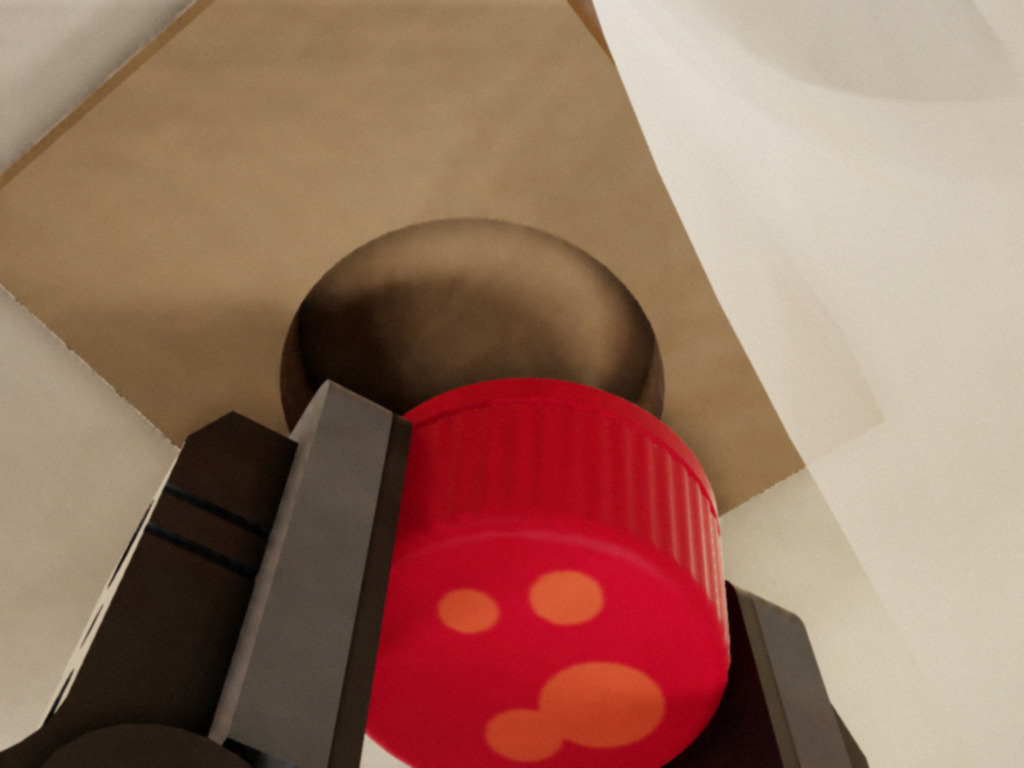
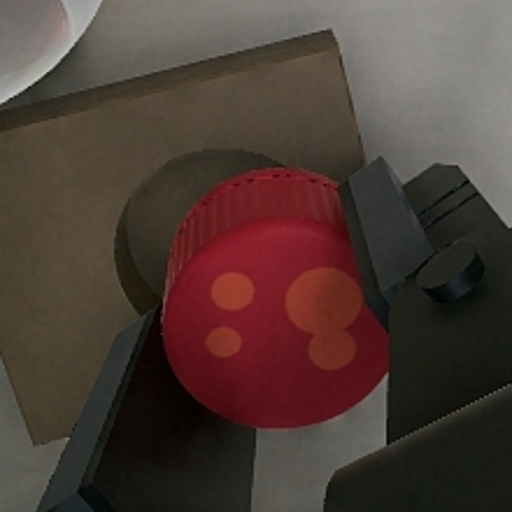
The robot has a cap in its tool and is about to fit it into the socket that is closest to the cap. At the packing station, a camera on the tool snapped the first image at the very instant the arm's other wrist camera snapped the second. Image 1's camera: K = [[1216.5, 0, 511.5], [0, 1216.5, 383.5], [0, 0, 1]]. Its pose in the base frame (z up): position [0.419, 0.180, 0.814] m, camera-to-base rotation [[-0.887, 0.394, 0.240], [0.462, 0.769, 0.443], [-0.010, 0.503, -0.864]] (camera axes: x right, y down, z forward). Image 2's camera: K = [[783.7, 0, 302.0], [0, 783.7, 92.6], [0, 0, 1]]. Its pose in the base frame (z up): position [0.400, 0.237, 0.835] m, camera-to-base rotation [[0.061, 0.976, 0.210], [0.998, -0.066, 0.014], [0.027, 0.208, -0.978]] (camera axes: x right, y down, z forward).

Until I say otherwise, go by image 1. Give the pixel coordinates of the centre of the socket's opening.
(472, 396)
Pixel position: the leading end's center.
(533, 527)
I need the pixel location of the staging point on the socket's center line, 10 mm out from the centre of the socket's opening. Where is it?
(467, 462)
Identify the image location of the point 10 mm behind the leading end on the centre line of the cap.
(525, 617)
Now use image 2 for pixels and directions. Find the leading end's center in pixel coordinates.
(278, 267)
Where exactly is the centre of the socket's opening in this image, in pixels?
(224, 253)
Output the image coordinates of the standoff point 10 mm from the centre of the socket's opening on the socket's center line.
(219, 283)
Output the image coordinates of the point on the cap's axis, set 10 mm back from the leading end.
(281, 307)
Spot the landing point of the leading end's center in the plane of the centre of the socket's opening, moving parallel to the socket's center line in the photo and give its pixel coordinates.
(278, 239)
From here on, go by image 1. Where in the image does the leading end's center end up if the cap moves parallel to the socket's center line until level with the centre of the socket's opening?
(532, 461)
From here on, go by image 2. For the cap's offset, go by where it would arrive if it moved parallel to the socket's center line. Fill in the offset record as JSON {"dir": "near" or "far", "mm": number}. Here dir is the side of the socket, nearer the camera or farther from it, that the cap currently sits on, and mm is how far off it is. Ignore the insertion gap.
{"dir": "near", "mm": 2.8}
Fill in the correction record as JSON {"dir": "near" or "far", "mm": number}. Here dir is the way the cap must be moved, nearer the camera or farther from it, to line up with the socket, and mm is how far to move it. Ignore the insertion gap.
{"dir": "far", "mm": 2.8}
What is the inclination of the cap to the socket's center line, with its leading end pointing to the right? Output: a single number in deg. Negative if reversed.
-3
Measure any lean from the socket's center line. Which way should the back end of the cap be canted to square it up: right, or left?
It should be canted left.
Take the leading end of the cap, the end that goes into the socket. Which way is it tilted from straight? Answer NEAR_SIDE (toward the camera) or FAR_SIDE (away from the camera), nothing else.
NEAR_SIDE
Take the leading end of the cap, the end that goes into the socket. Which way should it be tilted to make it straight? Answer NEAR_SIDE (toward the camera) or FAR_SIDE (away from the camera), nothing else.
FAR_SIDE
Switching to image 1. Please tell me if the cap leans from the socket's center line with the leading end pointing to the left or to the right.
right
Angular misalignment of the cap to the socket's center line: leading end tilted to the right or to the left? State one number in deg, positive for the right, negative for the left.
3
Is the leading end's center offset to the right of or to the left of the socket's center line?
right
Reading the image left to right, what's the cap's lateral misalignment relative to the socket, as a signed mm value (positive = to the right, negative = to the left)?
+5.3 mm
